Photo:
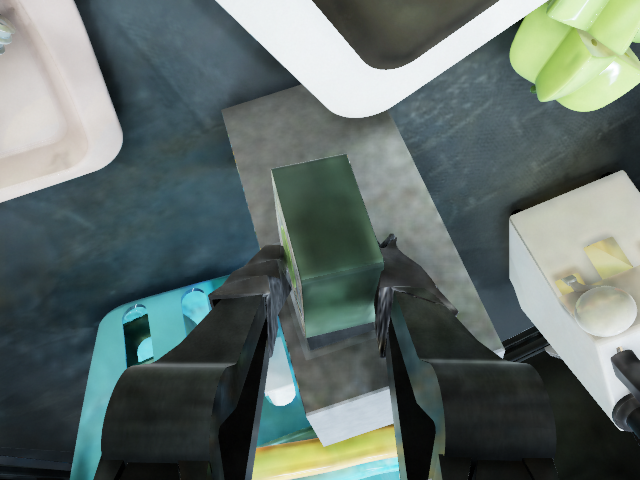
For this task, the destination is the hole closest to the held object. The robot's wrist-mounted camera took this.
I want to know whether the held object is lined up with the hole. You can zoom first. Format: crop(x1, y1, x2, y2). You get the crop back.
crop(230, 150, 480, 400)
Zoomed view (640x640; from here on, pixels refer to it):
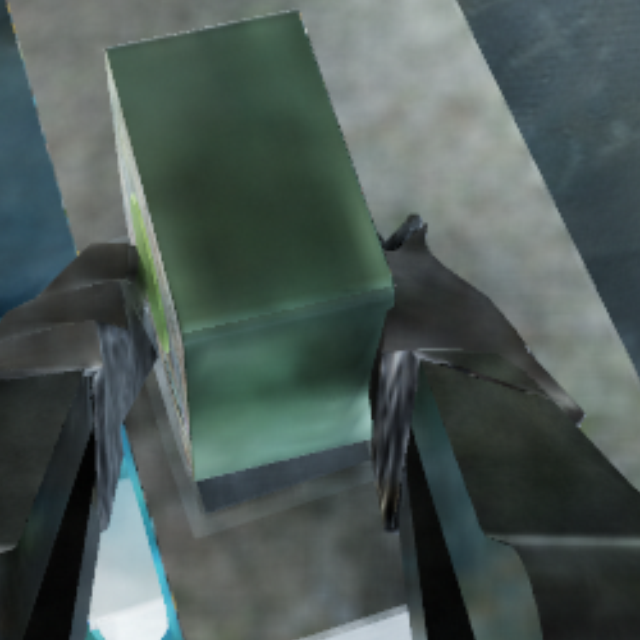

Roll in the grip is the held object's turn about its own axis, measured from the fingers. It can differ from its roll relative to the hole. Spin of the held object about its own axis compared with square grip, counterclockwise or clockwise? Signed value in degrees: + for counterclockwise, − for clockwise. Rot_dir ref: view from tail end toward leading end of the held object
15
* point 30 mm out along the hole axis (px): (210, 227)

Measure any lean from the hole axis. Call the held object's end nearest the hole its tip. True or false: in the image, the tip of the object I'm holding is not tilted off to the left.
False

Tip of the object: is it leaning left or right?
Left.
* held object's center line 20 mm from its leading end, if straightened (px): (220, 246)
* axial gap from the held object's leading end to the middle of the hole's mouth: 5.3 mm
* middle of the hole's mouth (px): (246, 349)
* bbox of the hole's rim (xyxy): [120, 199, 385, 516]
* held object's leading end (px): (243, 328)
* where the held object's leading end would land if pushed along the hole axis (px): (249, 347)

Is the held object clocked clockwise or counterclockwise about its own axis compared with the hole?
clockwise

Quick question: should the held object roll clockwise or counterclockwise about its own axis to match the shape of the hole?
counterclockwise

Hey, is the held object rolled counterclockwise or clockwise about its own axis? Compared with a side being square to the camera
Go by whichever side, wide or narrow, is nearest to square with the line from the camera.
counterclockwise
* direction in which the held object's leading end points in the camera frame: [0.01, 0.52, 0.86]
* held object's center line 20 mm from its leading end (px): (243, 245)
